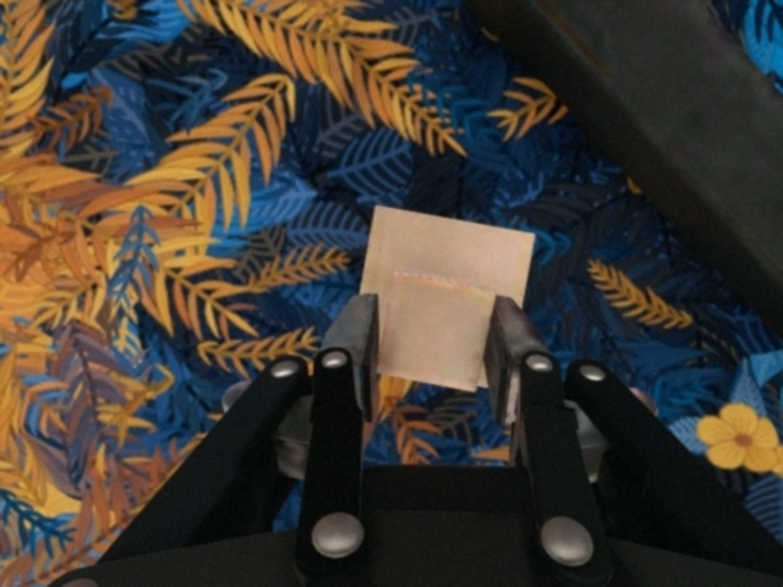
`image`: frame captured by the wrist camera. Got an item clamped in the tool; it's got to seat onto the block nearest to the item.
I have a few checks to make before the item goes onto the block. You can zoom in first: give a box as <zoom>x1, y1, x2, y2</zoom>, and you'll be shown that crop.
<zoom>220, 110, 590, 480</zoom>
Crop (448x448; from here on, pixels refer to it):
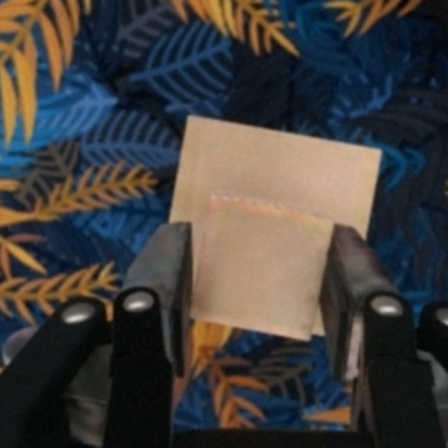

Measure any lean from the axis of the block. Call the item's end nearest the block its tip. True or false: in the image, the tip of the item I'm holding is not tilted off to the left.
True

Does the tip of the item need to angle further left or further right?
Further left

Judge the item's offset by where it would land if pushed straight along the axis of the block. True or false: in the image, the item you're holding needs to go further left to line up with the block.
False

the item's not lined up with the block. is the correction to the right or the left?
to the right

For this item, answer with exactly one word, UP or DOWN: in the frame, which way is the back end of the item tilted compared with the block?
DOWN

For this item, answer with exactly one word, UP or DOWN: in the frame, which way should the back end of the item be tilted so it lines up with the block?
UP

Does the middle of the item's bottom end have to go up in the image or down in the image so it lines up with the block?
up

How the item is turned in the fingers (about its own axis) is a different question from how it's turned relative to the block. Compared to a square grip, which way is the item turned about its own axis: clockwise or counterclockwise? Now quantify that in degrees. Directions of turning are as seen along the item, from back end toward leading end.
9.9° clockwise

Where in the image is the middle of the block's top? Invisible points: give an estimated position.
(268, 228)

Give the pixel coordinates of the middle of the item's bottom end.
(258, 250)

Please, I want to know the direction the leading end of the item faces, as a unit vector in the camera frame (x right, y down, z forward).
[0.06, -0.11, 0.99]

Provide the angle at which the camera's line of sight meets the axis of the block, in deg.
6.4

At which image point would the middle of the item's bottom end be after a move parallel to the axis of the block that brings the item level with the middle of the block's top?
(254, 247)
